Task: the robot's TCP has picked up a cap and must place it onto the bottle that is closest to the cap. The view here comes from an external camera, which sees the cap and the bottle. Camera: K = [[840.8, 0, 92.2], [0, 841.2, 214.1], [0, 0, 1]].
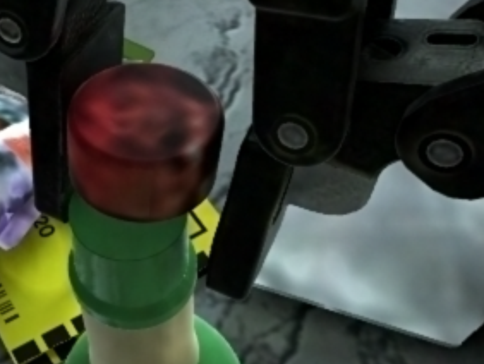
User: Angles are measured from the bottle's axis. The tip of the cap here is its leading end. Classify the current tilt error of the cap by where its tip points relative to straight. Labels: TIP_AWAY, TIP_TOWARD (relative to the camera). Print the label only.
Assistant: TIP_TOWARD

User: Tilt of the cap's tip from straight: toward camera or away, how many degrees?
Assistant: Toward, 7°
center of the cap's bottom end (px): (142, 167)
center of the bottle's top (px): (127, 208)
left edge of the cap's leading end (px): (68, 167)
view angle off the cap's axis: 44 degrees
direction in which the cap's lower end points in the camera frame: [0.01, 0.65, 0.76]
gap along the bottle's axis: 11.4 mm
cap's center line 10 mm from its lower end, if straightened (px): (141, 128)
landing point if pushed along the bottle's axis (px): (143, 205)
